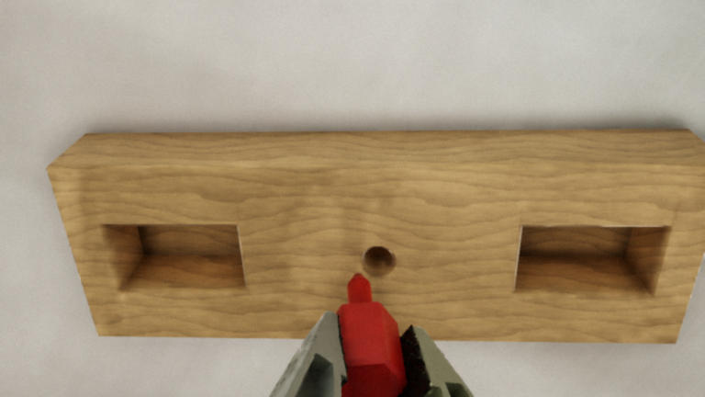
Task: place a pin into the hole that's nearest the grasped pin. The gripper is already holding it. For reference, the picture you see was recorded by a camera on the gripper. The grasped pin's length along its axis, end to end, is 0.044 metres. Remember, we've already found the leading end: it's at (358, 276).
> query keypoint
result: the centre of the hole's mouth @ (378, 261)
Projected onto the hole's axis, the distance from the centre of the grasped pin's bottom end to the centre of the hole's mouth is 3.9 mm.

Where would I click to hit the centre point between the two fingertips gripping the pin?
(364, 333)
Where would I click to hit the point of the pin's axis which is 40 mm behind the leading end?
(366, 376)
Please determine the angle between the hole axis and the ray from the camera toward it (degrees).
34.9°
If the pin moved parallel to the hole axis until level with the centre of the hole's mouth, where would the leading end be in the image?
(358, 269)
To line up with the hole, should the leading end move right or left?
Right
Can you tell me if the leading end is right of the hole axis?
No
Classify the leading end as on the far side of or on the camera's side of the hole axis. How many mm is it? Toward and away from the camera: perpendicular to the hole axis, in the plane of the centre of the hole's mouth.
Far side, 3.2 mm
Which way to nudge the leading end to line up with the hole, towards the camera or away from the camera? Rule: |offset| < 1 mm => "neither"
Towards
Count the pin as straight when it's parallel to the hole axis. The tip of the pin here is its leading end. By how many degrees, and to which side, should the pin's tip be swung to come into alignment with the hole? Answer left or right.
5.1 degrees, right
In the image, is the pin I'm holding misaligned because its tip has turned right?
No
